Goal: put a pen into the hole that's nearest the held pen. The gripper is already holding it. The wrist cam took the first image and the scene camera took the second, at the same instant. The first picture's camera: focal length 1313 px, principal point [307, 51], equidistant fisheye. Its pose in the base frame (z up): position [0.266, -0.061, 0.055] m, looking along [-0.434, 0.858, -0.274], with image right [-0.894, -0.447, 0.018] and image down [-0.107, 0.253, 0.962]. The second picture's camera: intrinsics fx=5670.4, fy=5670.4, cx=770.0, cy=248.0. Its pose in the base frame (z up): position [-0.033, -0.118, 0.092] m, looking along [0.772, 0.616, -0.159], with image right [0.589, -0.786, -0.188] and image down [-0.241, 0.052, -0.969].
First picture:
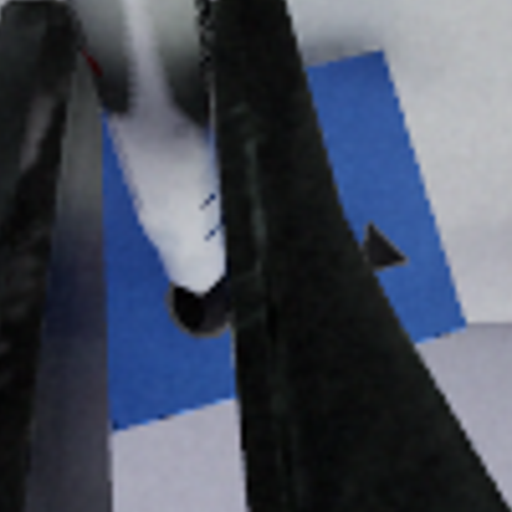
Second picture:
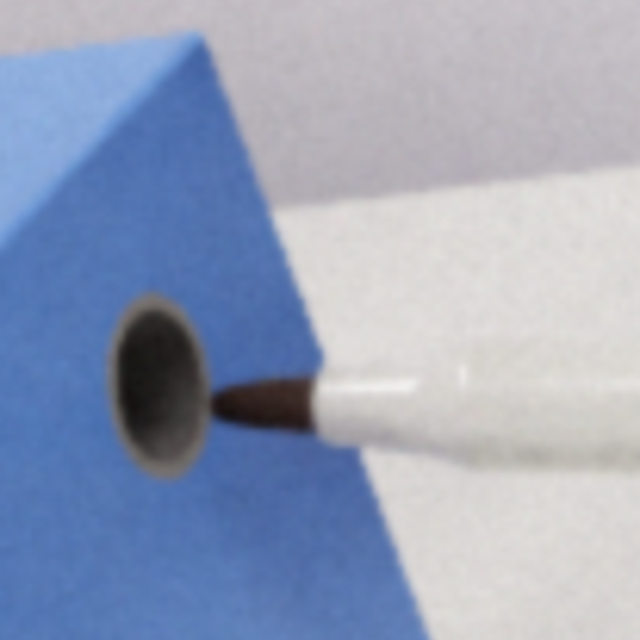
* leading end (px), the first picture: [201, 288]
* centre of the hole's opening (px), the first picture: [203, 301]
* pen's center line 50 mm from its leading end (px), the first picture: [176, 174]
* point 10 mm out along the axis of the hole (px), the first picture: [217, 294]
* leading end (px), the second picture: [209, 405]
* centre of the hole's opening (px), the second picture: [159, 386]
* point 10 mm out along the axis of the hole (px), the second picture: [307, 371]
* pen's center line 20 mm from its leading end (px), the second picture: [546, 403]
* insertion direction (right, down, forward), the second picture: [-0.89, 0.10, 0.45]
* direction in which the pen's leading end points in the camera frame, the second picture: [-0.98, 0.01, 0.21]
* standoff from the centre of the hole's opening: 2.6 mm
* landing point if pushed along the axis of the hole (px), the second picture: [172, 408]
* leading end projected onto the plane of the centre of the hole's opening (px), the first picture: [198, 290]
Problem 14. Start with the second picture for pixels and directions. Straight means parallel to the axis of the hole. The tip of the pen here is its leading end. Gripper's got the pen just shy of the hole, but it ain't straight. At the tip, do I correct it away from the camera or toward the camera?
Away
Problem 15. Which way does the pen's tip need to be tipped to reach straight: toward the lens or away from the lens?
Away from the lens, by 15°.
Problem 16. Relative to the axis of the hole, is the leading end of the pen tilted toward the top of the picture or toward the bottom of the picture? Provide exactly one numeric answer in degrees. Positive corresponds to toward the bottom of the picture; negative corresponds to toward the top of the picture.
-5
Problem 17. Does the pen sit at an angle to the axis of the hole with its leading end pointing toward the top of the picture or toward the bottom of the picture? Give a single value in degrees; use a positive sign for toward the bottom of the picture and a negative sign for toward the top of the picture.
-5
